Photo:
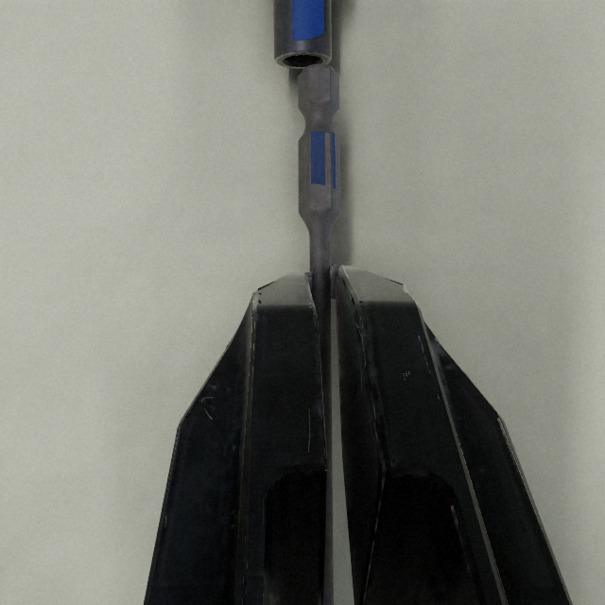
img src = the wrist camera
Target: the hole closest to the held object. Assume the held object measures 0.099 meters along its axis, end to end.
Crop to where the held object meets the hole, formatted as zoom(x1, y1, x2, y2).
zoom(210, 0, 450, 240)
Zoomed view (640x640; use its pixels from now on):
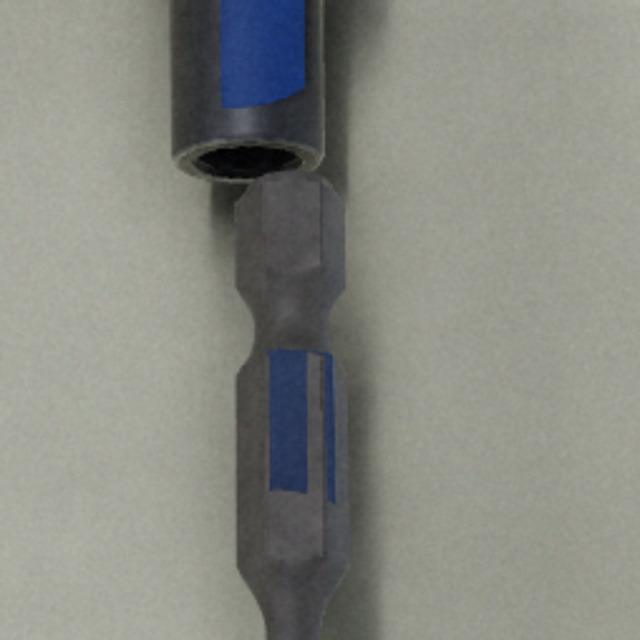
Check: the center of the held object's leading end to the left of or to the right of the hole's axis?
Right
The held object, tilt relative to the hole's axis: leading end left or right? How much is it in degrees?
0°
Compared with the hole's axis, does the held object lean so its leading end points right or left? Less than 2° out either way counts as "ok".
ok
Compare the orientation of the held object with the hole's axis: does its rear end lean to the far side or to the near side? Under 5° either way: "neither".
Near side
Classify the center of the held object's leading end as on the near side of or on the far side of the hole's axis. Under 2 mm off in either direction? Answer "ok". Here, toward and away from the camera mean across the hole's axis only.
Near side
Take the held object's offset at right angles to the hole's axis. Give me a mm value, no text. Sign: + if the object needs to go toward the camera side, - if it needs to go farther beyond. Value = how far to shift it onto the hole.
-5.1
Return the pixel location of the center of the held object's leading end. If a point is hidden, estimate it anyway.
(289, 190)
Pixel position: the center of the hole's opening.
(248, 163)
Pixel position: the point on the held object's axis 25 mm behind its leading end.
(292, 563)
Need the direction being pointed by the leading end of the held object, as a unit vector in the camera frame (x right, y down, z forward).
[0.00, -0.99, 0.16]
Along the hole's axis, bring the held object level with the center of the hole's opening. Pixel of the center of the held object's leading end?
(289, 139)
